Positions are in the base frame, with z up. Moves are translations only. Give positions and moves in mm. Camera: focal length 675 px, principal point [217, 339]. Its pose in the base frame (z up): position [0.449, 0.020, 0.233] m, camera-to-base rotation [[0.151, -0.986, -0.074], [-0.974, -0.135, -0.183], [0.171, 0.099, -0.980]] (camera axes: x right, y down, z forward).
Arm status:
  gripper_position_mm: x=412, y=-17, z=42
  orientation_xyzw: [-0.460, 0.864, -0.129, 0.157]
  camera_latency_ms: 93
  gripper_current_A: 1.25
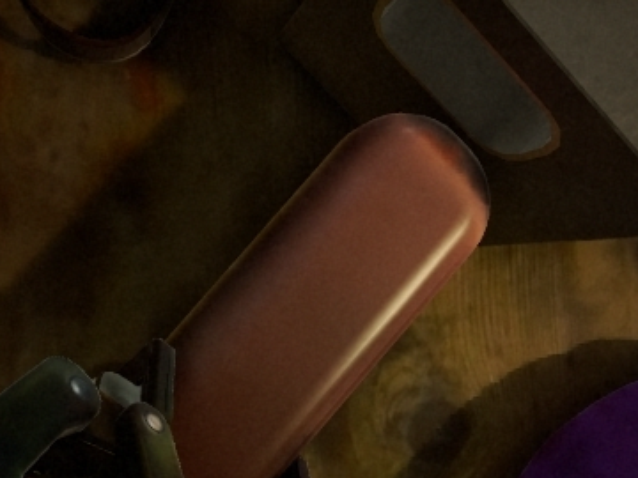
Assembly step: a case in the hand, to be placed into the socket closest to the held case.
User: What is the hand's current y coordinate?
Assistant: -17

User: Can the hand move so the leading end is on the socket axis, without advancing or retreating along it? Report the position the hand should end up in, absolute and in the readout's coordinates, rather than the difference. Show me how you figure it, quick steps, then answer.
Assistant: Now at x=412, y=-17, z=42
Move by x=8, y=13, z=22
x: 412 + 8 = 420
y: -17 + 13 = -4
z: 42 + 22 = 64
Answer: x=420, y=-4, z=64
